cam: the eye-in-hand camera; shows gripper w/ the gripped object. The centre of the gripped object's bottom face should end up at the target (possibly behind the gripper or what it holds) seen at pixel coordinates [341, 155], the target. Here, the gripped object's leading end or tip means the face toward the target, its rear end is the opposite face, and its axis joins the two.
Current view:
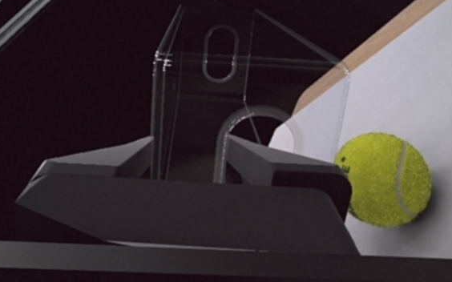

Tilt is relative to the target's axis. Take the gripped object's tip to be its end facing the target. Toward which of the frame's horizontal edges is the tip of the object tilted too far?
Toward the top edge
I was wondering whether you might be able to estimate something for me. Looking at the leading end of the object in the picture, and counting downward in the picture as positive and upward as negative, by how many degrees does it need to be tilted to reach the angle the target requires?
+28°
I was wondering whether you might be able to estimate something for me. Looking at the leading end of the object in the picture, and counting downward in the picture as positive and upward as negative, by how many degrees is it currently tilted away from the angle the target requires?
-28°
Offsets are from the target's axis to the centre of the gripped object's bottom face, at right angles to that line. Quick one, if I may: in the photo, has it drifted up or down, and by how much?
Up, 11.4 mm
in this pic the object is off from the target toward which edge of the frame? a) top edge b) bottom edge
a
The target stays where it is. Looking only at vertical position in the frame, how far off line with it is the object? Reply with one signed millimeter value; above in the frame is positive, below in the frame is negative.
+11.4 mm
